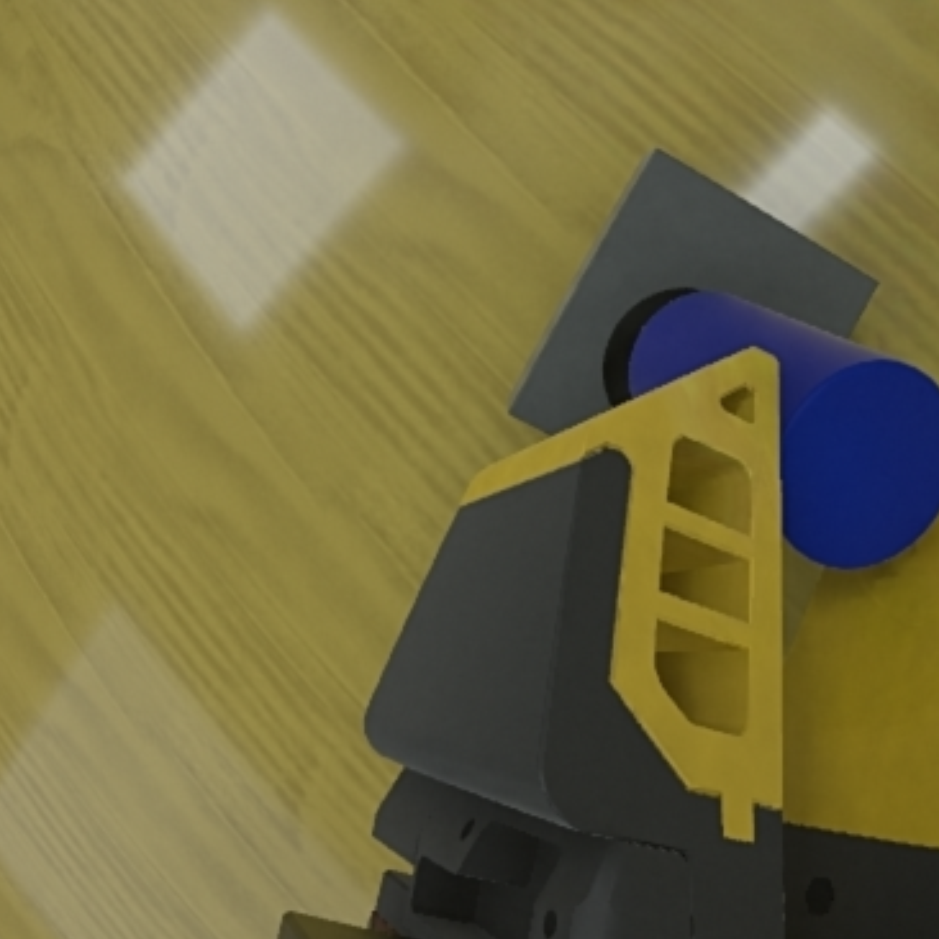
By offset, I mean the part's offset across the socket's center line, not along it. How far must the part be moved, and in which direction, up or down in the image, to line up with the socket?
1.6 mm down

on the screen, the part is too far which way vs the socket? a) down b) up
b

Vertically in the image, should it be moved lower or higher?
Lower

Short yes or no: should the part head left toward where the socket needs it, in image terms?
Yes

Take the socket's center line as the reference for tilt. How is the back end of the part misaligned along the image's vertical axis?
Tilted down

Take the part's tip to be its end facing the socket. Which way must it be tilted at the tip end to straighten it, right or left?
right

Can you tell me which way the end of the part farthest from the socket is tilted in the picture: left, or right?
Right
